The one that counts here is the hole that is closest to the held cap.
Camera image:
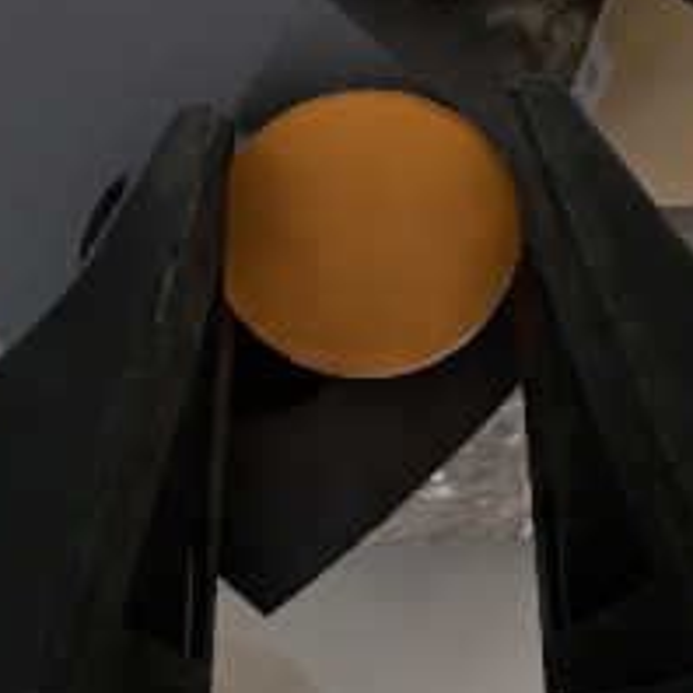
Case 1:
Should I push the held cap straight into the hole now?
Not yet. Swing the held cap's back end 12° to the right, pivoting on its leading end. Move the held cap 15.2 mm to the left and 2.5 mm toward the bottom of the picture. Then push it straight in.
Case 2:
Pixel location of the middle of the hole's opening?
(236, 270)
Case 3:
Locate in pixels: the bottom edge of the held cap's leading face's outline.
(374, 378)
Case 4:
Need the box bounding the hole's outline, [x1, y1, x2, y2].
[77, 133, 392, 416]
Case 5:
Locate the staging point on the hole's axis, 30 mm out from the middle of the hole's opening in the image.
(250, 216)
